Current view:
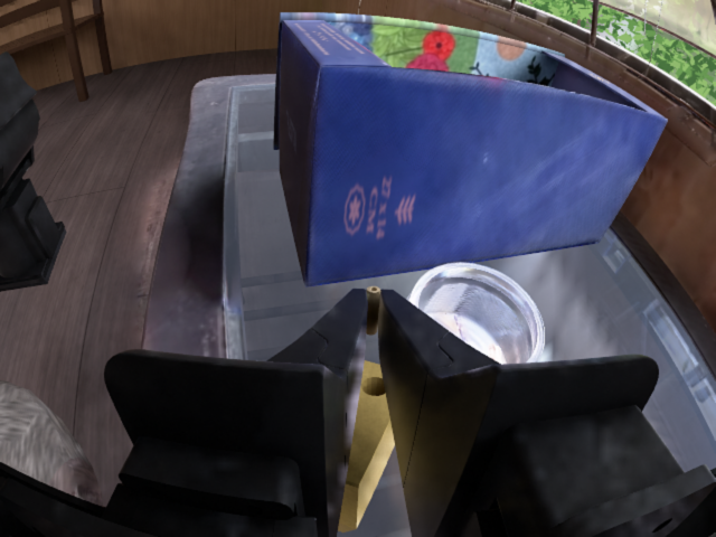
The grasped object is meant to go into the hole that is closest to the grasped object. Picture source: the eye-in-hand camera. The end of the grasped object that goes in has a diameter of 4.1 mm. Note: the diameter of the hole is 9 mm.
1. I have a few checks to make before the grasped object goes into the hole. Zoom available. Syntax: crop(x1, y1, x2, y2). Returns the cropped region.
crop(270, 260, 450, 440)
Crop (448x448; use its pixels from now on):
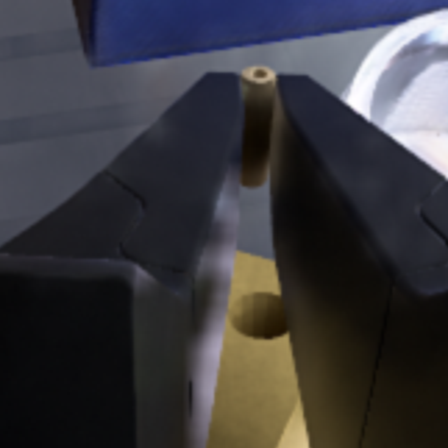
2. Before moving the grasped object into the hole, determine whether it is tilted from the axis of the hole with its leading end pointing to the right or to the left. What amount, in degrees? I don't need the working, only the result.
Left, 1°
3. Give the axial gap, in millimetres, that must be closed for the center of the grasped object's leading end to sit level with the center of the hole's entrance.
18.2 mm
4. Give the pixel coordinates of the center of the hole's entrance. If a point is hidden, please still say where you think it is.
(262, 315)
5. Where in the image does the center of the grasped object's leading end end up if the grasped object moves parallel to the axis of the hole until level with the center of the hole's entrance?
(245, 285)
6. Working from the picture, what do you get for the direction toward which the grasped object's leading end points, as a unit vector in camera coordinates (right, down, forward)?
[-0.04, 0.89, 0.46]
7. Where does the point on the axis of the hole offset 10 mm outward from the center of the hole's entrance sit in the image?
(266, 259)
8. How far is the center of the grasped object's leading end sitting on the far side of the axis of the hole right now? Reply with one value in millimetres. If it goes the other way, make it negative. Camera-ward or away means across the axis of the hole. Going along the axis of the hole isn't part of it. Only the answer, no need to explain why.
5.7
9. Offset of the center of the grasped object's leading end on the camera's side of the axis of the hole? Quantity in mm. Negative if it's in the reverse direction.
-5.7
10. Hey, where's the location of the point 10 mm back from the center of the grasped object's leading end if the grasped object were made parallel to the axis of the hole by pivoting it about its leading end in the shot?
(254, 112)
